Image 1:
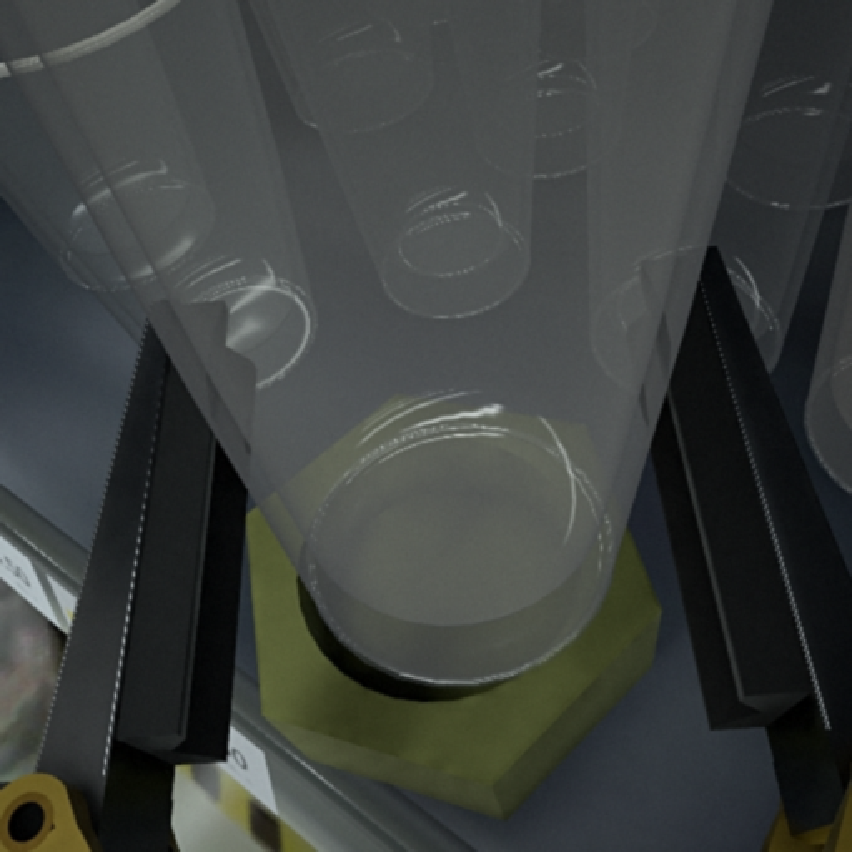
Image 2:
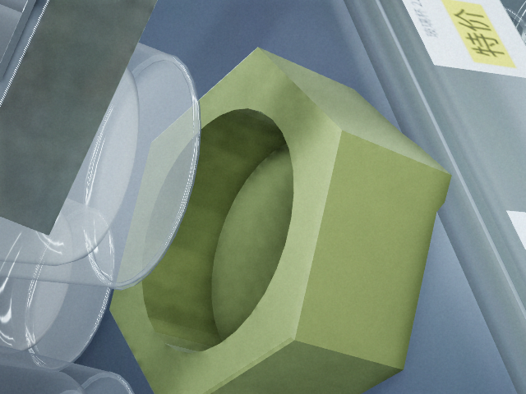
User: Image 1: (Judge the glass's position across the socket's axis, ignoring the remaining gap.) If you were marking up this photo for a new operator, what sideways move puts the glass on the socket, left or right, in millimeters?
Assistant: Left, 5.6 mm
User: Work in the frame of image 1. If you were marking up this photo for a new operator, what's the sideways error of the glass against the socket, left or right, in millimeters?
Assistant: Right, 5.6 mm
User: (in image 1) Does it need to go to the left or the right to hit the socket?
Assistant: left
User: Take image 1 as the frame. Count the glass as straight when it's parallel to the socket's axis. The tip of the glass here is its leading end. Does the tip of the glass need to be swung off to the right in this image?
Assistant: Yes.
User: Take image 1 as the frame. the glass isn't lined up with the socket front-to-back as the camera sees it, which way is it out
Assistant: forward, toward the camera
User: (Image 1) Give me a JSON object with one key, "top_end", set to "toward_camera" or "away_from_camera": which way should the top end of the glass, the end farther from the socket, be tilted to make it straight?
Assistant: {"top_end": "toward_camera"}
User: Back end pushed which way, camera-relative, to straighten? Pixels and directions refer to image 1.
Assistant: Toward the camera.
